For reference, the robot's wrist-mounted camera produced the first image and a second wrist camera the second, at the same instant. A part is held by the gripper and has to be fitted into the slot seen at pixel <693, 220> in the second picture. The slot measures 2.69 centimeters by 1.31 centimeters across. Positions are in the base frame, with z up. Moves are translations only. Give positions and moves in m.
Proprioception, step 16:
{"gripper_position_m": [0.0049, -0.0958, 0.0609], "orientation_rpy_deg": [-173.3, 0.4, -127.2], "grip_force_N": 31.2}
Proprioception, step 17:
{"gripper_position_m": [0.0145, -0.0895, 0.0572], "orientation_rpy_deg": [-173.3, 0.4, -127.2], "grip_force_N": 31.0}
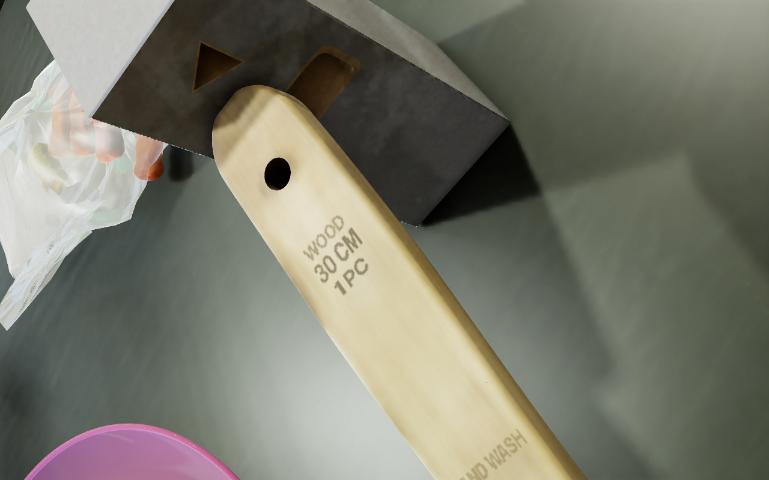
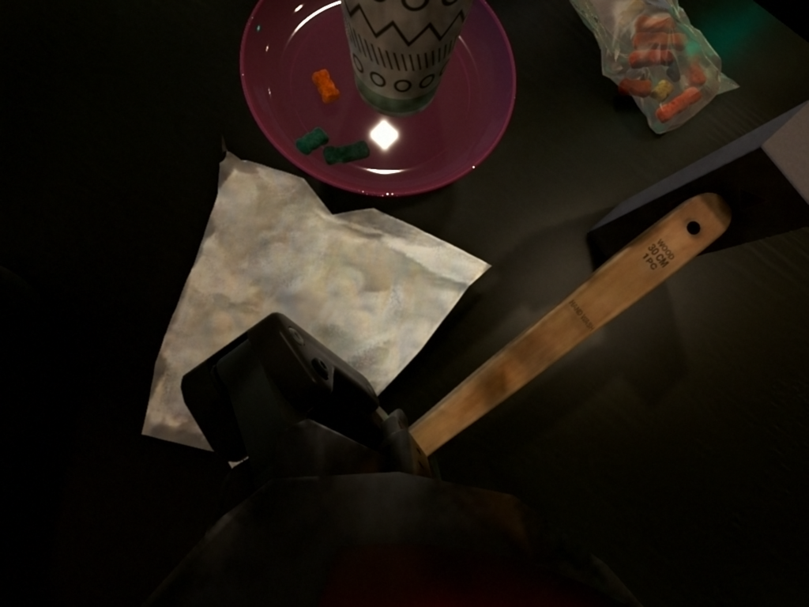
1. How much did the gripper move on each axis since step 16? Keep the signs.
[0.0096, 0.0063, -0.0037]
